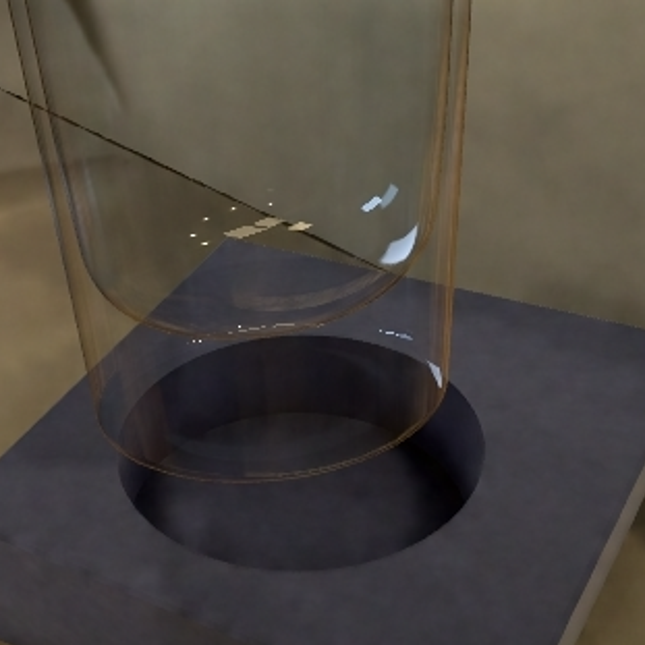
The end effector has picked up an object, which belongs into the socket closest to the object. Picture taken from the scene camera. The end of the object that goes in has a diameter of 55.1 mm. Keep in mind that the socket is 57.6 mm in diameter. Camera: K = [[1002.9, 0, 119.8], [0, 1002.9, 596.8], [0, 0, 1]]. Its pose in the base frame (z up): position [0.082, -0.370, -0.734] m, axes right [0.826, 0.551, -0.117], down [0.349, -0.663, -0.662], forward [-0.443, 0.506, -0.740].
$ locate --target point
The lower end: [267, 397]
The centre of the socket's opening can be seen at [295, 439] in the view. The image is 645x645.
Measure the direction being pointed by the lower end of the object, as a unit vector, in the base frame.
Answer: [0.14, -0.13, -0.98]
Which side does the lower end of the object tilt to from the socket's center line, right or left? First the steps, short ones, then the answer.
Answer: Lower end at [267, 397]
50 mm back along its center line: [240, 47]
If it were straight, that would be at [263, 66]
The difference has a component of 24.9 px left
At about 8.04 px/mm, that's 24.9 / 8.04 = 3.1 mm
Its top leans asin(3.1 / 50) = 4° that way, so its lower end points right
Answer: right
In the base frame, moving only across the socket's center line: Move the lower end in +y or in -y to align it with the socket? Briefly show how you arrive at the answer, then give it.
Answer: Move right ≈ 4.5 mm, along [0.89, 0.46, 0.00]
Move away from the camera ≈ -3.8 mm, along [-0.46, 0.89, 0.00]
y: 4.5 × 0.46 + -3.8 × 0.89 = -1.3 mm
Answer: -y
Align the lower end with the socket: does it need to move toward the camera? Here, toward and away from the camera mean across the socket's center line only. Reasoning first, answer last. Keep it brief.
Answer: Lower end at [267, 397], socket at [295, 439]
Gap along the axis ≈ 5.5 mm
Pushed straight in, it lands at [267, 424]
Its miss has a component of 15.3 px away from the camera
Scale that way ≈ 3.97 px/mm
Offset = 15.3 / 3.97 = 3.9 mm
Answer: yes
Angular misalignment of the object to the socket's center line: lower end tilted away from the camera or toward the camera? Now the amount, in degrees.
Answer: 10° toward
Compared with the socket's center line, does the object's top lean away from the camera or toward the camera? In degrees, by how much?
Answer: 10° away
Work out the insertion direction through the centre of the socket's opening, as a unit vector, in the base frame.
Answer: [0.00, 0.00, -1.00]
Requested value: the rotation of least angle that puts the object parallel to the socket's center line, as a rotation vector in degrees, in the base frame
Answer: [8, 8, 0]
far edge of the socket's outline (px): [294, 335]
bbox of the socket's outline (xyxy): [116, 335, 484, 571]
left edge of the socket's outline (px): [117, 443]
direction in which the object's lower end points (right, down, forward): [0.16, 0.79, 0.60]
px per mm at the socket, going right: 6.3
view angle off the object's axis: 63°
